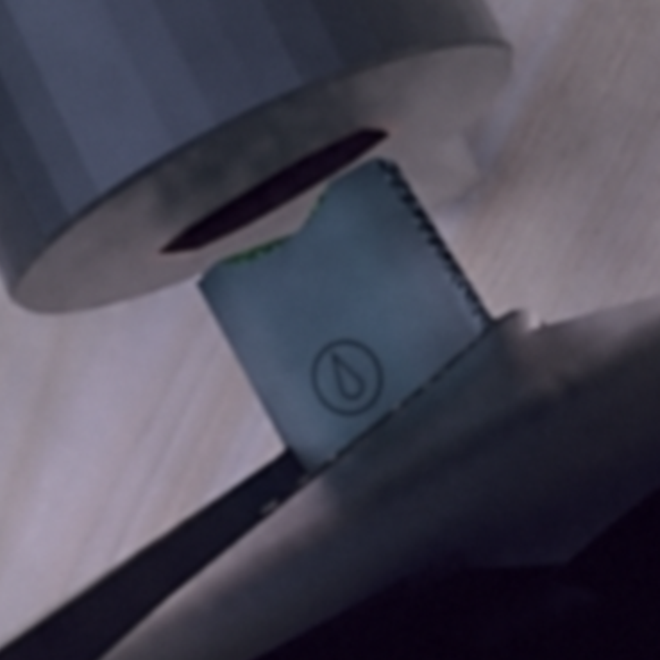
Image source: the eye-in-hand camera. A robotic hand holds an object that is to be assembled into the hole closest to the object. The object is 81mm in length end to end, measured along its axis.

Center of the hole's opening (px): x=273, y=193
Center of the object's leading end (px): x=295, y=223
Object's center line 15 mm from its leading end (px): x=368, y=347
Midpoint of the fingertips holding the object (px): x=423, y=436
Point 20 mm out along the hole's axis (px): x=360, y=367
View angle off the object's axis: 76 degrees
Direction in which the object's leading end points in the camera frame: [-0.50, -0.86, 0.14]
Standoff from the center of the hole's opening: 4 mm
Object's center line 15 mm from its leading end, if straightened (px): x=360, y=352
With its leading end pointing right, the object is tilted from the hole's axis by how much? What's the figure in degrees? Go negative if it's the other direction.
-3
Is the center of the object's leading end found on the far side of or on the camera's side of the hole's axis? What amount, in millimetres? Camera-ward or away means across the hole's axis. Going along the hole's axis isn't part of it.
1 mm to the far side
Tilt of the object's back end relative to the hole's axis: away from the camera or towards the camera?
Towards
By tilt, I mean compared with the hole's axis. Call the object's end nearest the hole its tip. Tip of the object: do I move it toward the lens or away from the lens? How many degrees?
Toward the lens, 4°
